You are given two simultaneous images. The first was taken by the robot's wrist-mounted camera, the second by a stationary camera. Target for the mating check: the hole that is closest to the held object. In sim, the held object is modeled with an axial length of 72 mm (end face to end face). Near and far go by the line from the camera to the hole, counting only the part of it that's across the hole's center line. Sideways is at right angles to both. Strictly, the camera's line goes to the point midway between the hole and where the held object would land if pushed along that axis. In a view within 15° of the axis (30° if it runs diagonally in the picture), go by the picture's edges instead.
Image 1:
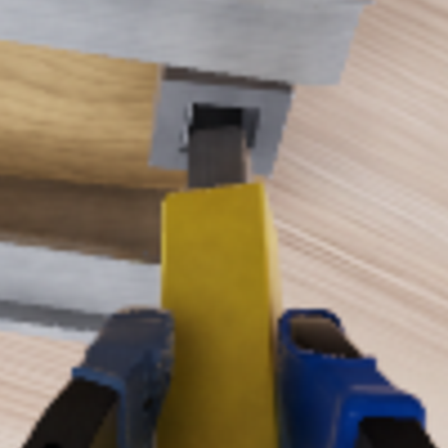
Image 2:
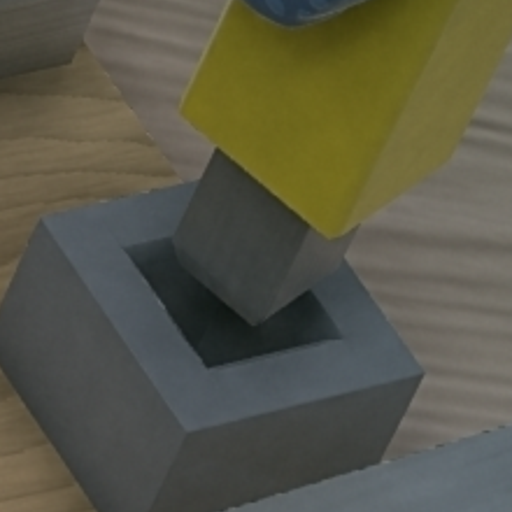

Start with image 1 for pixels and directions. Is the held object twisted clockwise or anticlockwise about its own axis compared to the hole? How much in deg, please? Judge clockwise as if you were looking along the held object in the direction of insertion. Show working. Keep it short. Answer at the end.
Across its leading end, its midline runs from [195, 145] to [244, 138]
Matched to the hole, that would run from [195, 140] to [244, 144]
So it's rolled about 19° anticlockwise
Answer: Anticlockwise, 19 degrees

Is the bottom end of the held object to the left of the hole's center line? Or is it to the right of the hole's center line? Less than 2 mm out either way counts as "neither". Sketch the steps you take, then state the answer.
Leading end at [219, 142], hole at [219, 131]
Gap along the axis ≈ 2.8 mm
Pushed straight in, it lands at [219, 132]
Its miss has a component of 0.5 px to the right
Scale that way ≈ 4.6 px/mm
Offset = 0.5 / 4.6 = 0.1 mm
Answer: neither

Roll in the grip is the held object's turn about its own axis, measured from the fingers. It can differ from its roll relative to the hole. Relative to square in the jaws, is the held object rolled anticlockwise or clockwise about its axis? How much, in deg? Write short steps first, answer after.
Across its leading end, its midline runs from [195, 145] to [244, 138]
Square in the fingers, that would run from [194, 141] to [244, 142]
So it's rolled about 14° anticlockwise
Answer: Anticlockwise, 14 degrees

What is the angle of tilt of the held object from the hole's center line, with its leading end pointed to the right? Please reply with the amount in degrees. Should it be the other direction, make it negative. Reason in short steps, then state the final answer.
Leading end at [219, 142]
50 mm back along its center line: [224, 367]
If it were straight, that would be at [222, 367]
The difference has a component of 2.5 px to the right
At about 5.77 px/mm, that's 2.5 / 5.77 = 0.4 mm
Its tail end leans asin(0.4 / 50) = 0° that way
Answer: 0

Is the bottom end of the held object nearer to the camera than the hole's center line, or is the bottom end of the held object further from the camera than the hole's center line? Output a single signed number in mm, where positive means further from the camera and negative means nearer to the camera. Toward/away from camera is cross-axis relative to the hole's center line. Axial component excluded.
0.2
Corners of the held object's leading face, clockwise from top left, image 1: [190, 129], [240, 122], [248, 155], [200, 161]
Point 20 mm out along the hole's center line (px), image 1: [220, 208]
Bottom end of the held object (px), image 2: [244, 274]
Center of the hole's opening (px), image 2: [233, 293]
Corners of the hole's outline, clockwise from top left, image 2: [128, 250], [257, 220], [338, 336], [209, 367]
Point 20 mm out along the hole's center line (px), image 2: [302, 149]
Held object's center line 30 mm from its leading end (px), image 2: [352, 55]
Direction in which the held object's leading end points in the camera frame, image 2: [-0.28, 0.64, 0.71]
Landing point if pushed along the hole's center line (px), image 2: [235, 294]
